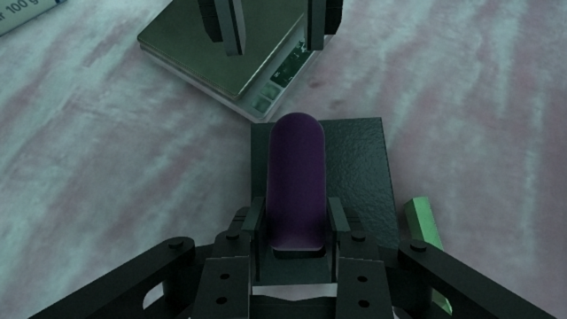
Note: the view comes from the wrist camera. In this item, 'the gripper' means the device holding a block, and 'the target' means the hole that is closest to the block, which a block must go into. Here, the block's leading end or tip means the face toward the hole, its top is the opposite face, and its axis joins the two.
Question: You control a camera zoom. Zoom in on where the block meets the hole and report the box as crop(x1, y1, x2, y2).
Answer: crop(180, 90, 380, 290)
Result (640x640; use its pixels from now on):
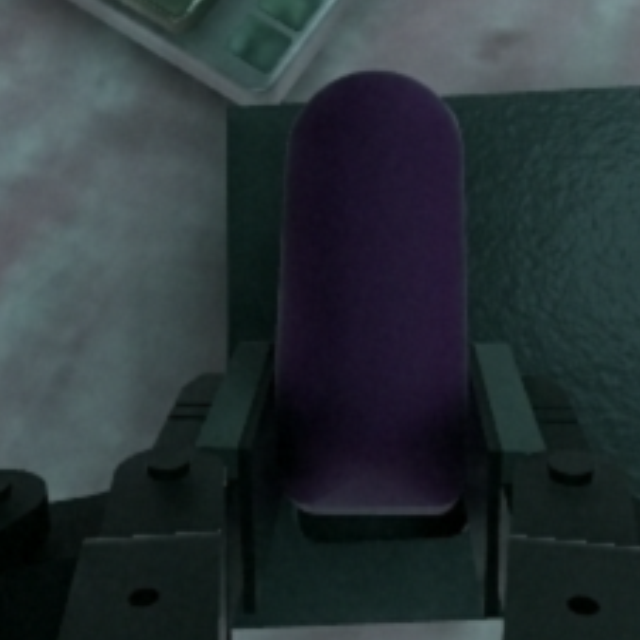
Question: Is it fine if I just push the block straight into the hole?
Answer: Not yet. Turn the block 3 degrees anticlockwise, as seen from its top. Move the block 1.8 mm toward the bottom of the picture. Then slide it straight in.
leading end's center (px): (374, 318)
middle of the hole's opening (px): (375, 343)
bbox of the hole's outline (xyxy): [285, 165, 477, 544]
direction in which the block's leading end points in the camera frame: [0.05, 0.35, 0.94]
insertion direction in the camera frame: [0.04, 0.34, 0.94]
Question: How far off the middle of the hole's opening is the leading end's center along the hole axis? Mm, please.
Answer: Hard to tell when looking along the axis: roughly 0 to 20 mm. A side view would help.
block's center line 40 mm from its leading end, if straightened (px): (375, 242)
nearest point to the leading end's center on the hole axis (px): (375, 328)
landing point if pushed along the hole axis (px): (374, 333)
